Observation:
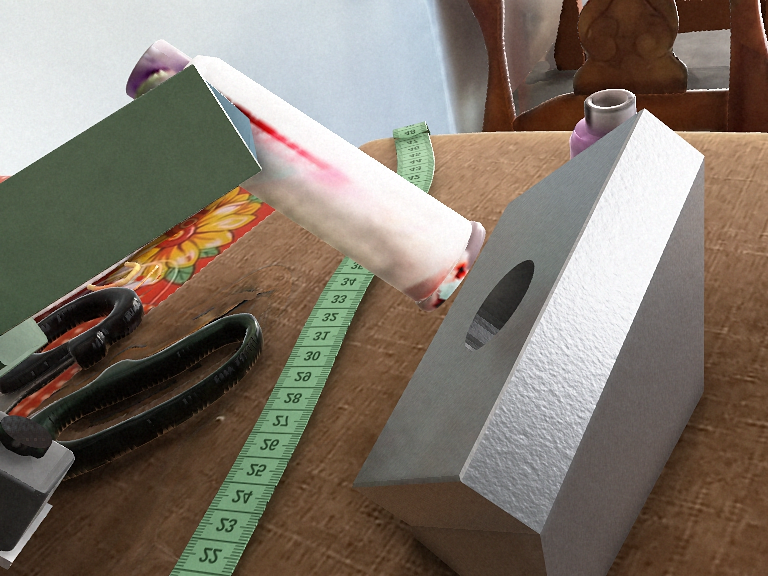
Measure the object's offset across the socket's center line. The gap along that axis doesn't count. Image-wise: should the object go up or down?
Down
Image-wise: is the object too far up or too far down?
Too far up
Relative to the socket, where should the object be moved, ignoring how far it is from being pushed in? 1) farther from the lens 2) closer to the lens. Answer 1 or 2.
1
